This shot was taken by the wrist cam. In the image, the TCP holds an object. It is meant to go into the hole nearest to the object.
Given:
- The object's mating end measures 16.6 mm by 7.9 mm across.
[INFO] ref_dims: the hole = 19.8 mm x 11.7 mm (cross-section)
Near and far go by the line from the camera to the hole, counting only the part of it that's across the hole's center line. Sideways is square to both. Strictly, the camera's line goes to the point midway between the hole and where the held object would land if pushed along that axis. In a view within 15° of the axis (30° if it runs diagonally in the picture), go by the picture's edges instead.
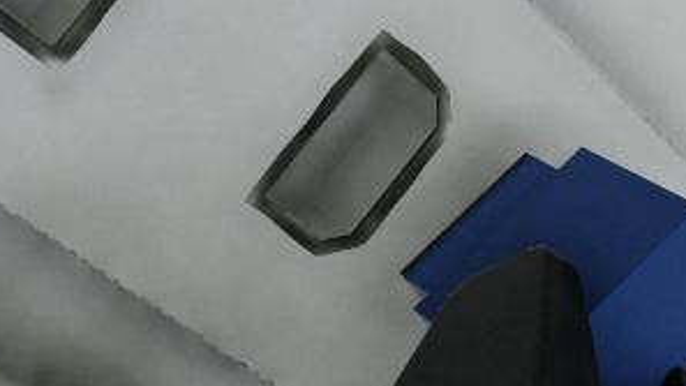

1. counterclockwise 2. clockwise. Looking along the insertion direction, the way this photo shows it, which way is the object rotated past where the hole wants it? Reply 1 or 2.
2
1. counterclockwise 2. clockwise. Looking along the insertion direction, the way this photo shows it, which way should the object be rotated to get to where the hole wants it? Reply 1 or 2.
1
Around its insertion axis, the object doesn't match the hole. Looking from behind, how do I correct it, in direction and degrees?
Counter-clockwise by 10°
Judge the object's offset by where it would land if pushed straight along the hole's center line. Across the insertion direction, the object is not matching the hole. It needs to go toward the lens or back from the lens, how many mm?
Toward the lens, 2 mm.
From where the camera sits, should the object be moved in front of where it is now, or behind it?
in front
